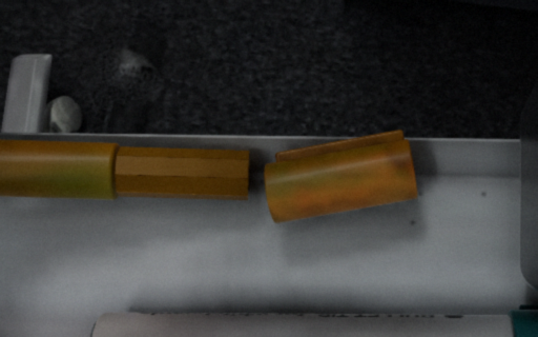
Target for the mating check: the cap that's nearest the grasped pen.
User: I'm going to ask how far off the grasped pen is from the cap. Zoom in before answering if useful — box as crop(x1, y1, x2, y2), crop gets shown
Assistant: crop(100, 20, 370, 290)
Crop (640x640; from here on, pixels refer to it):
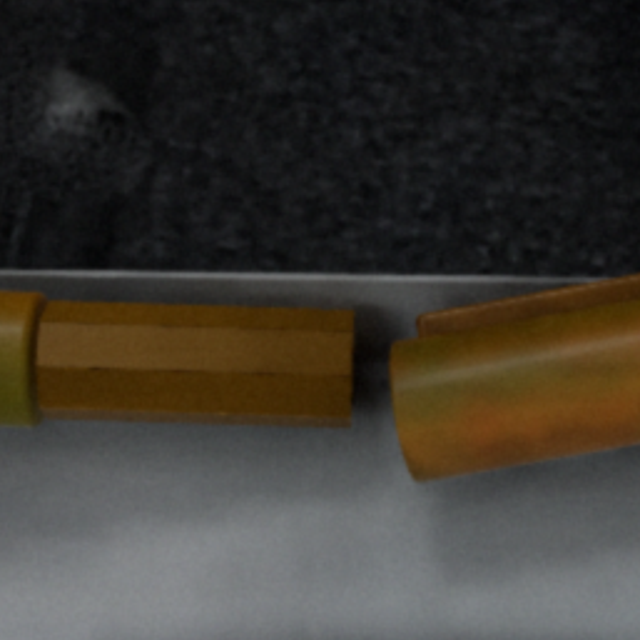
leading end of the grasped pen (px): (352,369)
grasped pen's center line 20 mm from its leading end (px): (181,364)
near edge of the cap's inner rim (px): (394,415)
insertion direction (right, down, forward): [0.97, -0.17, -0.16]
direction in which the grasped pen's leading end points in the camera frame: [1.00, 0.03, 0.00]
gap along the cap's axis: 6.0 mm
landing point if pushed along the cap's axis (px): (402,360)
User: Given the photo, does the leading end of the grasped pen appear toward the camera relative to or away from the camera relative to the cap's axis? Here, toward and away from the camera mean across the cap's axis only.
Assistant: away
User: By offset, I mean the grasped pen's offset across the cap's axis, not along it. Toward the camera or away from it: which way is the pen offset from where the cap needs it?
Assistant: Away
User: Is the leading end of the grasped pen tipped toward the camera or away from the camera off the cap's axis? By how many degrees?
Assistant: 10° away
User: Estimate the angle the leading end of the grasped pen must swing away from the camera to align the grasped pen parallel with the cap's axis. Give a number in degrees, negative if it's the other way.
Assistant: -10
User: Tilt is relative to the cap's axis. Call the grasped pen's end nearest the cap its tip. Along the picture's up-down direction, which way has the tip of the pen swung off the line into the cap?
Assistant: Downward
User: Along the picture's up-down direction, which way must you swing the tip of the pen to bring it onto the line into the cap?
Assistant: Upward
